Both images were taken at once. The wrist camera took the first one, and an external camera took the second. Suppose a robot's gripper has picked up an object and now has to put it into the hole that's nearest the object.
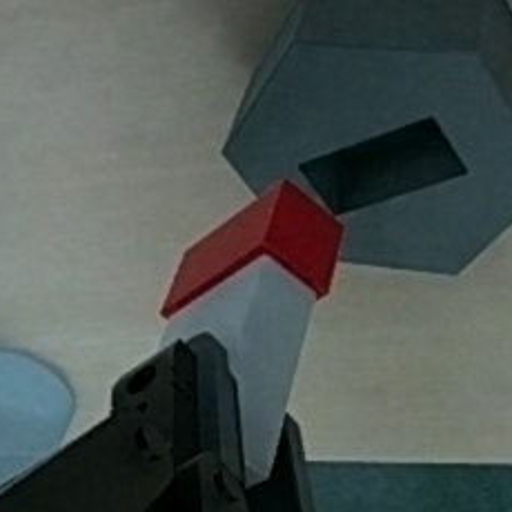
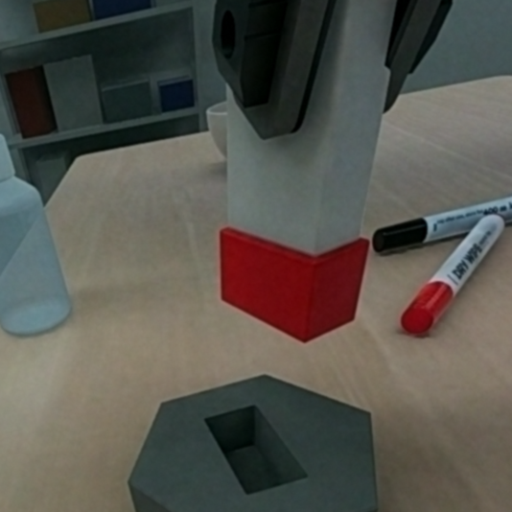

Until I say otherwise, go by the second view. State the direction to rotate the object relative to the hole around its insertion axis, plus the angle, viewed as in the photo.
clockwise, 15°

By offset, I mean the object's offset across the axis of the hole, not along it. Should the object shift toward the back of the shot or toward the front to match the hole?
Toward the front

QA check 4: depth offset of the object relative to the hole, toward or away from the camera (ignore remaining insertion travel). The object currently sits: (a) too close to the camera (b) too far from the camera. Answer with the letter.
b

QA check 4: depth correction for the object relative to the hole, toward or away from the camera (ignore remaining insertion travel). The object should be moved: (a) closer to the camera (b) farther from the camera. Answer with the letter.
a

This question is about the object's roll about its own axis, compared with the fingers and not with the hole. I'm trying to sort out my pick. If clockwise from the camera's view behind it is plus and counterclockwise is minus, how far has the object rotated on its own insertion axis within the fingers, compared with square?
-12°

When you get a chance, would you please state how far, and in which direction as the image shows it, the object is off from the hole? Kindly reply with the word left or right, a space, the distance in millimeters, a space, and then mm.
right 7.7 mm
